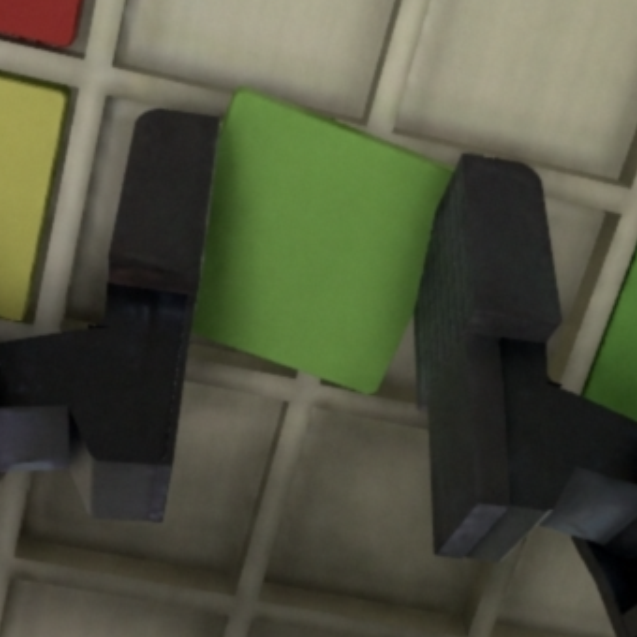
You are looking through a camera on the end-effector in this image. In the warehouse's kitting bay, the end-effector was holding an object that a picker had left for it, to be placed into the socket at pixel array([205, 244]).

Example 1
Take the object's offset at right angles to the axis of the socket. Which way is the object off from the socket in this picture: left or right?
right
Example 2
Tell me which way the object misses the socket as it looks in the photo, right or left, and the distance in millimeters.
Right, 10.7 millimeters
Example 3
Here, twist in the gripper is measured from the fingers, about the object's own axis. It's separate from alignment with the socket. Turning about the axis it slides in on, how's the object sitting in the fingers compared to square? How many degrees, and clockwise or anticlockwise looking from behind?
13 degrees clockwise
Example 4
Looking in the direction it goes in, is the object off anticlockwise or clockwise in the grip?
clockwise
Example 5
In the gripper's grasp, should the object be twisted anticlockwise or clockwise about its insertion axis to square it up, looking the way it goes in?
Anticlockwise
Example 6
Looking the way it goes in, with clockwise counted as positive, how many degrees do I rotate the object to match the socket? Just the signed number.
-8
